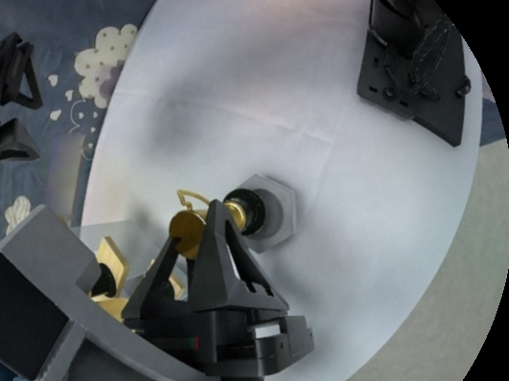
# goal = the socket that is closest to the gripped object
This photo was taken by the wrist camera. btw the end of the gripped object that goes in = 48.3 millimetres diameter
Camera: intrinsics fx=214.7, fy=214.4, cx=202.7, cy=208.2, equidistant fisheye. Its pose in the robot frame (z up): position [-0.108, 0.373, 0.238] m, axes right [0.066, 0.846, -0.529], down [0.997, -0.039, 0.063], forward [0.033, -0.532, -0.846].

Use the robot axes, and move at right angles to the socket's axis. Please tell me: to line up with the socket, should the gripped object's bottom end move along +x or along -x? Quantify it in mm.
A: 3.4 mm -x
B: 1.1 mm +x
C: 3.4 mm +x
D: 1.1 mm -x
C
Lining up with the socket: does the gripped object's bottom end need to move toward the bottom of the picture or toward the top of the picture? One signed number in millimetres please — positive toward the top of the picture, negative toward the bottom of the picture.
-6.0
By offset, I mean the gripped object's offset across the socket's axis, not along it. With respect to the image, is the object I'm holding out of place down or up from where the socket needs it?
up
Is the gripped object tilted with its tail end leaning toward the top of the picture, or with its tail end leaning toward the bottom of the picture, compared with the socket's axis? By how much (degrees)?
down, 4 deg
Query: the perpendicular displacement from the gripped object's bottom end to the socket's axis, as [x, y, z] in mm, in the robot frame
[3.4, 13.2, 0.0]
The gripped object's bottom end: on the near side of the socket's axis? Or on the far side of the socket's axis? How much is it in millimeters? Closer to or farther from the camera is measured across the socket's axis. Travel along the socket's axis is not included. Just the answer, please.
far side, 12.3 mm
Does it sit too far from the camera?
Yes.
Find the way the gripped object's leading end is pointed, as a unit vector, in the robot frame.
[-0.07, -0.01, -1.00]
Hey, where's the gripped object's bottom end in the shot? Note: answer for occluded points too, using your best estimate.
(242, 212)
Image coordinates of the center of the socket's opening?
(257, 214)
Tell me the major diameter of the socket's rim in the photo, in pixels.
52 px
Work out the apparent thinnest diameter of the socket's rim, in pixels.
49 px
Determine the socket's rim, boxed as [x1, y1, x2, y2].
[233, 188, 283, 240]
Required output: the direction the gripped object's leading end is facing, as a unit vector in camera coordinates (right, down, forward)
[0.51, -0.13, 0.85]
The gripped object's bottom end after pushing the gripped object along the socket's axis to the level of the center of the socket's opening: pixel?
(245, 211)
